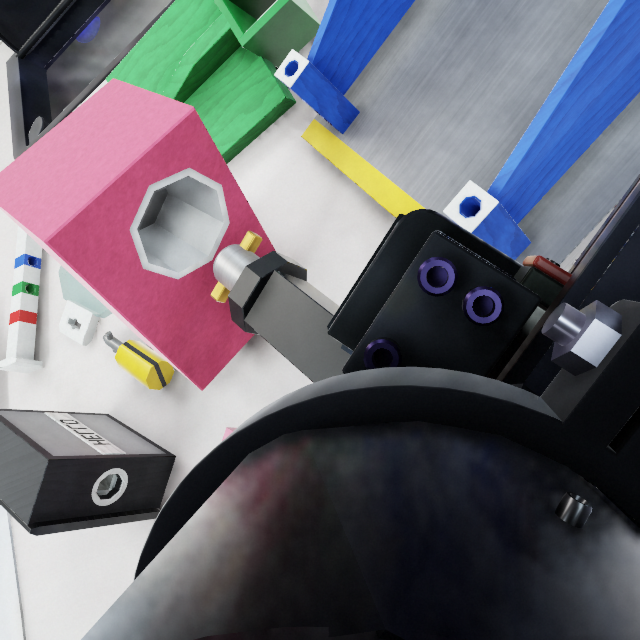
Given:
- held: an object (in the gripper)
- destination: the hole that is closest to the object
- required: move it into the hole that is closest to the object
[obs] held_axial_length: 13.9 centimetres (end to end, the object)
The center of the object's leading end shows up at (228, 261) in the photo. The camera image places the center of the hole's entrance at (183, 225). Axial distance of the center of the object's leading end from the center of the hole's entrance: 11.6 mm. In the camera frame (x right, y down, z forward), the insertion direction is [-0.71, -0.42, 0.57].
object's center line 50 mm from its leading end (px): (322, 337)
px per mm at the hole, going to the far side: 2.3
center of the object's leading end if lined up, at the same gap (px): (202, 237)
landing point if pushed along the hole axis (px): (210, 250)
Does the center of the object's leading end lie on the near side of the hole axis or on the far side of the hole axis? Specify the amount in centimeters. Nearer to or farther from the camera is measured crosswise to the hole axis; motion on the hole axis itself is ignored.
far side, 1.63 cm
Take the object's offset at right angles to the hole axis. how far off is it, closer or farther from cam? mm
farther, 16.3 mm
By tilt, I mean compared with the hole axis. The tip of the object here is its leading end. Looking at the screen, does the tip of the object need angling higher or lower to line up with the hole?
Lower
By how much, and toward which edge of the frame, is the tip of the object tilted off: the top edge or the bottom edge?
7° toward the top edge
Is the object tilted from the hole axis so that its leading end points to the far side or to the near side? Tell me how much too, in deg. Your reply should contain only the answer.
near side, 5°
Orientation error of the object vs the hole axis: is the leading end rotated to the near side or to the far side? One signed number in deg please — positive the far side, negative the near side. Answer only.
-5
